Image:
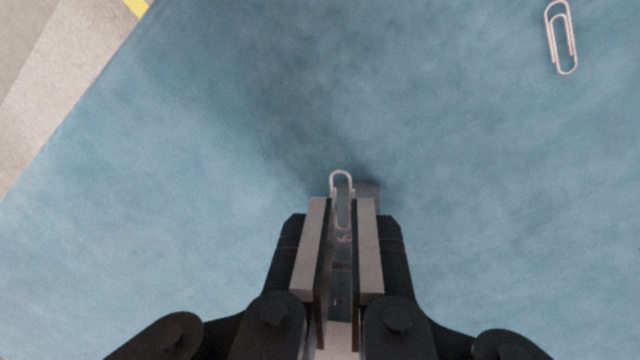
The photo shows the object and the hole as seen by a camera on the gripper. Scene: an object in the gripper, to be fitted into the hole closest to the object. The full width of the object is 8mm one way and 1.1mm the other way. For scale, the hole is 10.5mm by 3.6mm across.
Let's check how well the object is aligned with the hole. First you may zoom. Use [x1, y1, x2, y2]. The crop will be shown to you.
[280, 150, 420, 290]
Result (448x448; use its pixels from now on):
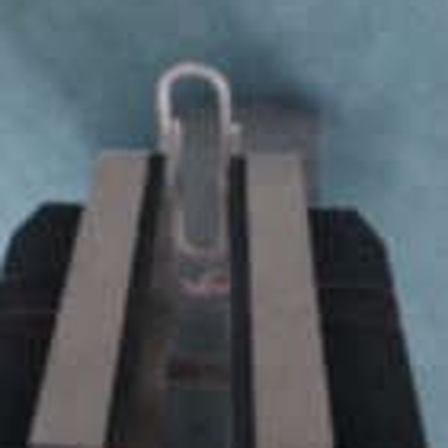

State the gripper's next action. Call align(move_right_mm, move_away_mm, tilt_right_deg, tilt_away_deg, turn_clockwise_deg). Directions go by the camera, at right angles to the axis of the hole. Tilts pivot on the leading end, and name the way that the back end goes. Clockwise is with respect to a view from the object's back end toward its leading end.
align(-0.1, -0.7, -1, 2, -4)

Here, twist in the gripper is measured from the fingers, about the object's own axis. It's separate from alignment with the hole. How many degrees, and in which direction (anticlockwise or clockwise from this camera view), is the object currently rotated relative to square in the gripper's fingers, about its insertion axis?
8.0°, clockwise

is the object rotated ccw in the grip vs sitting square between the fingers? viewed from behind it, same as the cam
no

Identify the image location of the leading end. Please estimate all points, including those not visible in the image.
(201, 294)

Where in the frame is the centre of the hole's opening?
(203, 372)

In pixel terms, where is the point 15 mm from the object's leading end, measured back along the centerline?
(199, 180)

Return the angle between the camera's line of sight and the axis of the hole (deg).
45.5

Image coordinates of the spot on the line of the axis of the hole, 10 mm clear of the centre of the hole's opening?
(201, 302)

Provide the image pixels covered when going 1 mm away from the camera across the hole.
6.5

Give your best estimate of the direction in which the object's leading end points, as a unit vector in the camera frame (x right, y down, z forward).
[0.05, 0.86, 0.51]

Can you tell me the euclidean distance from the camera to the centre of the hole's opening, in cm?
11.7 cm

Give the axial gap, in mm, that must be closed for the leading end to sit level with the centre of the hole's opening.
10.5 mm

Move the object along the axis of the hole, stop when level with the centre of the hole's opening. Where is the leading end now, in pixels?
(204, 367)
